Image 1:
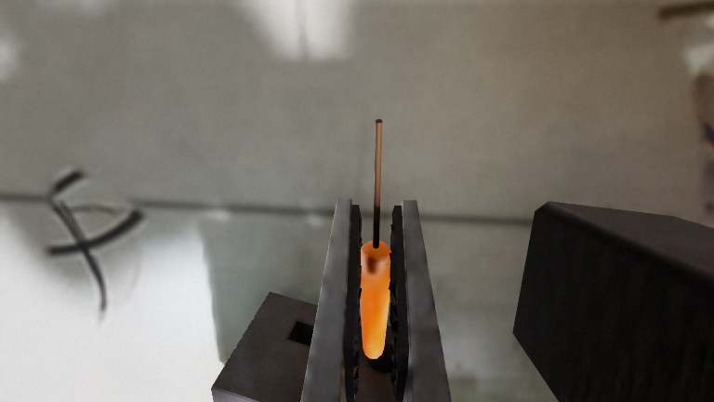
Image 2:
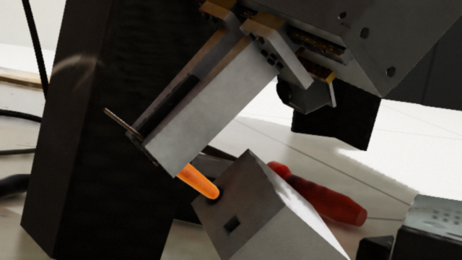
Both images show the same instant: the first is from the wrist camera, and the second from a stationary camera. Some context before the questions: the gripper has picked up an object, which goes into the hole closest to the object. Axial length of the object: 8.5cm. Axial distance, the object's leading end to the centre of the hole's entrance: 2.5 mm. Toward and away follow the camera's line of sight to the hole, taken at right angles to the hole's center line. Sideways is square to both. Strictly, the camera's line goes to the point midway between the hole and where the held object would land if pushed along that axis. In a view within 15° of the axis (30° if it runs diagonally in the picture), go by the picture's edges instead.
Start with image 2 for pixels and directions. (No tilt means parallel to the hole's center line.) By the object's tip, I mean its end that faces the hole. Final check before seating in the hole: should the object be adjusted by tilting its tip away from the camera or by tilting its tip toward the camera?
It should be adjusted by tilting its tip 4° toward the camera.
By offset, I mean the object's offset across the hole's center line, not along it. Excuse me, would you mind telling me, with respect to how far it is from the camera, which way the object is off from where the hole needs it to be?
Too near the camera
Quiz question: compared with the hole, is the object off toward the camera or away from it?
Toward it
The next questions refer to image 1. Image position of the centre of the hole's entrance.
(384,357)
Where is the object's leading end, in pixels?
(373,353)
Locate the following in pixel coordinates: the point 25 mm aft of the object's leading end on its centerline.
(374,300)
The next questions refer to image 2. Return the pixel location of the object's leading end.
(215,194)
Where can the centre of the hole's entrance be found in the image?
(214,195)
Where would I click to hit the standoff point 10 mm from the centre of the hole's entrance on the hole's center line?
(202,185)
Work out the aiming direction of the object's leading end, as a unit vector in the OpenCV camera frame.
[0.62, 0.51, 0.60]
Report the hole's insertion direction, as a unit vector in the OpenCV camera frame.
[0.63, 0.56, 0.53]
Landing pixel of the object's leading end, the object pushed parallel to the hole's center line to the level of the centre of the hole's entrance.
(218,197)
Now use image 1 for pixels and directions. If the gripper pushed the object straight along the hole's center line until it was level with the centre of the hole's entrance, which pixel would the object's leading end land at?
(372,357)
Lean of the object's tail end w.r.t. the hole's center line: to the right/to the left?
left
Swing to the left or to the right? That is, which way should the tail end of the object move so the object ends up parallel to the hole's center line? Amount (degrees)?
right, 4°
